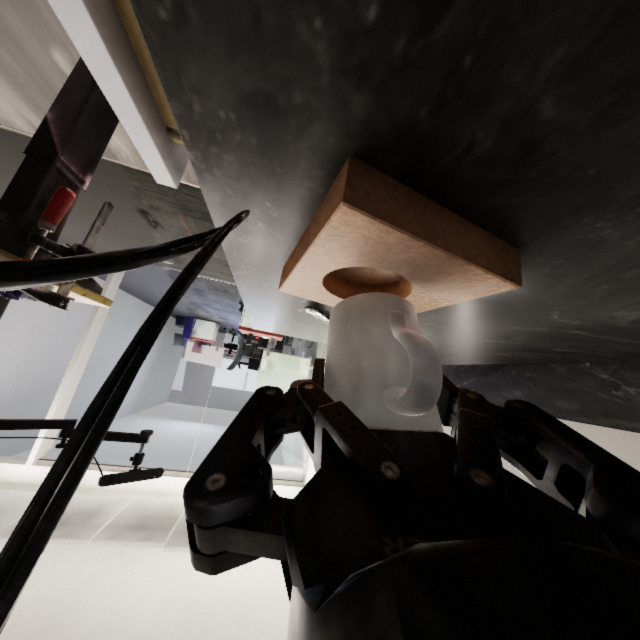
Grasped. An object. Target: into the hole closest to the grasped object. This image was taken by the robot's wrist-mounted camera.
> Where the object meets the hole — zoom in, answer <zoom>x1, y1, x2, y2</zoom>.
<zoom>300, 180, 560, 440</zoom>
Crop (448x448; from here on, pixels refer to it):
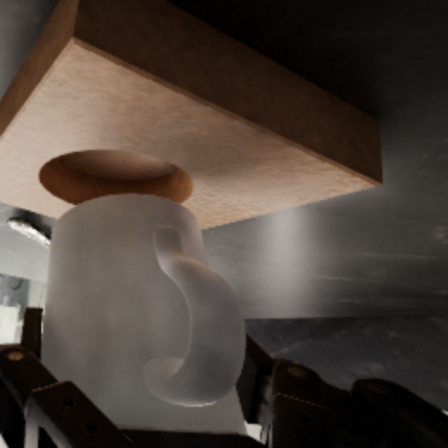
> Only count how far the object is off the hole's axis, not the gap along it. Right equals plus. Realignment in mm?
-7 mm
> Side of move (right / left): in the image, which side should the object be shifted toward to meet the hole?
Left
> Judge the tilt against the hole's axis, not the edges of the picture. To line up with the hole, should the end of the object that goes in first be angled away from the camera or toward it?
toward
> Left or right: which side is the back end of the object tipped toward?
Right
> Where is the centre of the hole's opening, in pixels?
(112, 186)
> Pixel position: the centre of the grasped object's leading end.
(122, 233)
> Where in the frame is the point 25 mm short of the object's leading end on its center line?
(125, 284)
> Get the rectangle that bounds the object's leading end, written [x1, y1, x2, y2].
[52, 191, 197, 263]
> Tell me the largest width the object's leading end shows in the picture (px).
145
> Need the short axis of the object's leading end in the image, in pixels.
72
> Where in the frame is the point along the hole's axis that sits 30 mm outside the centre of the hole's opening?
(104, 248)
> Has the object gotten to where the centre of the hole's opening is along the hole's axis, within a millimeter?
No
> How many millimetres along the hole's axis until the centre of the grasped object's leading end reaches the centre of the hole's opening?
22 mm
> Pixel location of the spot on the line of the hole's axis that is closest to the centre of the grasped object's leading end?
(106, 231)
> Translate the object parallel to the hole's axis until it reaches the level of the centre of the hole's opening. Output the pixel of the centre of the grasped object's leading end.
(127, 188)
